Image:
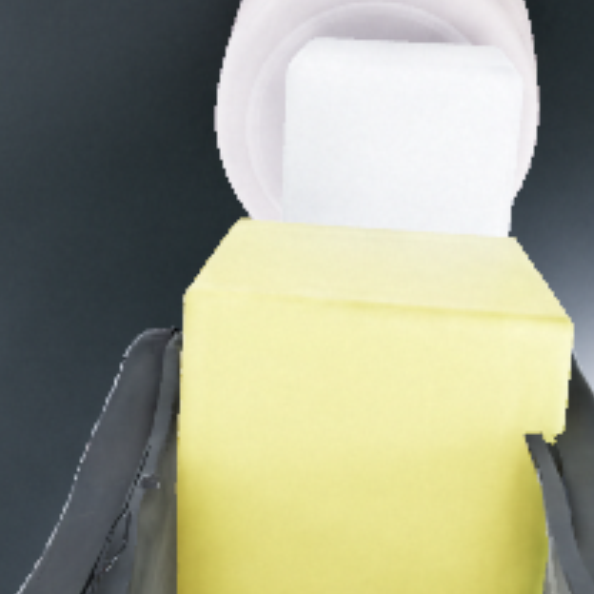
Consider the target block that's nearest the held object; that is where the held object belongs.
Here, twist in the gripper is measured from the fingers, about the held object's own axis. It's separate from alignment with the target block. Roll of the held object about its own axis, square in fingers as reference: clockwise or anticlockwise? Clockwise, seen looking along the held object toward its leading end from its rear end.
clockwise
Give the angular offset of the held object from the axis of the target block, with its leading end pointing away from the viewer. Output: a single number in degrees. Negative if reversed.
+6.4
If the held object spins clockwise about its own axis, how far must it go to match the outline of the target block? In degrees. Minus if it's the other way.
+0.2
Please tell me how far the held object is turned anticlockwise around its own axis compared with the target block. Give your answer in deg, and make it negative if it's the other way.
+0.2
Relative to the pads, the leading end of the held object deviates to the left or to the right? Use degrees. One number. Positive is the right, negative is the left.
-0.1
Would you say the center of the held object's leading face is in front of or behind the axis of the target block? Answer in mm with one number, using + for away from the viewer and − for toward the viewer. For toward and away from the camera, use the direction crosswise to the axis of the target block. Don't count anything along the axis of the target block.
+17.7
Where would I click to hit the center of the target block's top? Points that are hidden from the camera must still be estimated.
(397, 177)
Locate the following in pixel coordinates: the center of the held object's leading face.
(365, 360)
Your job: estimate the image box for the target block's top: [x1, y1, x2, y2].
[281, 61, 526, 288]
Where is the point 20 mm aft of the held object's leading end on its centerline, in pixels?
(363, 426)
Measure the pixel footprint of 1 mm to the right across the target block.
7.0
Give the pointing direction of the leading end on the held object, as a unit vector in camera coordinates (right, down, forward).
[0.11, -0.19, 0.98]
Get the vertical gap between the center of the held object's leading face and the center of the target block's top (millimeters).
23.8
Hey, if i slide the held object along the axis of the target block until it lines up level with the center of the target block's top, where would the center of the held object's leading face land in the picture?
(369, 290)
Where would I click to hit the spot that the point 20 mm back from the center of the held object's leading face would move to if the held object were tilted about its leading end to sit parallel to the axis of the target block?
(360, 445)
